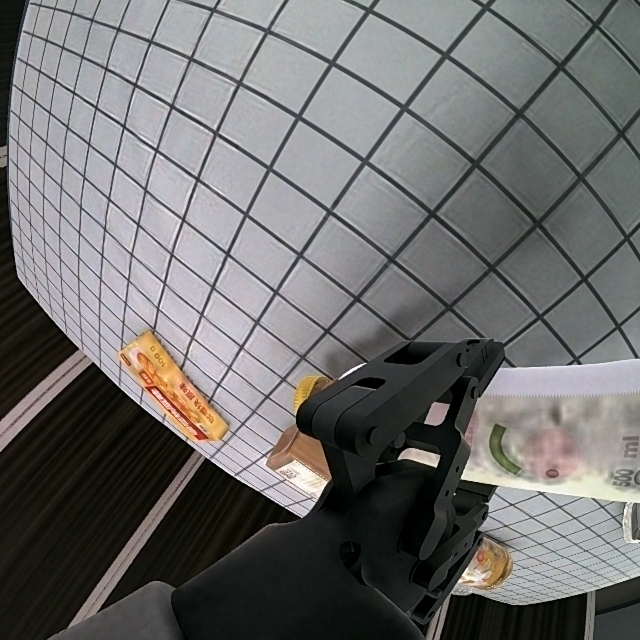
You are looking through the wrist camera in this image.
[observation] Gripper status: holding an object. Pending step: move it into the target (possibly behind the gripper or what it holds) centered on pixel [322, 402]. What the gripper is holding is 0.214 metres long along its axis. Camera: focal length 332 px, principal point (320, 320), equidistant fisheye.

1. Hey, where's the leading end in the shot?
(323, 404)
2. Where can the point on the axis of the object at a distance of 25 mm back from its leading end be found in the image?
(351, 409)
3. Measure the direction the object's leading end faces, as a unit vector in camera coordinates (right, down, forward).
[-0.71, 0.06, 0.70]
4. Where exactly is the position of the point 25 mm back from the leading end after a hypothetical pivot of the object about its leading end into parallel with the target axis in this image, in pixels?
(357, 406)
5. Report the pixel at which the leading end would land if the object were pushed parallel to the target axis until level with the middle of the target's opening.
(315, 404)
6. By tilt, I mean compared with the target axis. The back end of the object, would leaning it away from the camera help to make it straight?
Yes
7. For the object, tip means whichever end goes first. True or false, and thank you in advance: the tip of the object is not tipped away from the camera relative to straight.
False
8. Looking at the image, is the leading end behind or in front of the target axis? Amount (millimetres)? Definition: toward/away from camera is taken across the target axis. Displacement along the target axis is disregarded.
In front, 11.1 mm
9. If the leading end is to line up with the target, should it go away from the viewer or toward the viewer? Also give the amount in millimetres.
Away, 11.1 mm
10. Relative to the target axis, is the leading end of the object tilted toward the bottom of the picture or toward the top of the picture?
Up
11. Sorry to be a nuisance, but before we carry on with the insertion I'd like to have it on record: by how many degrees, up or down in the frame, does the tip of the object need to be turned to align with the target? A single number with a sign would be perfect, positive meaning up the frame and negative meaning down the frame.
-4°
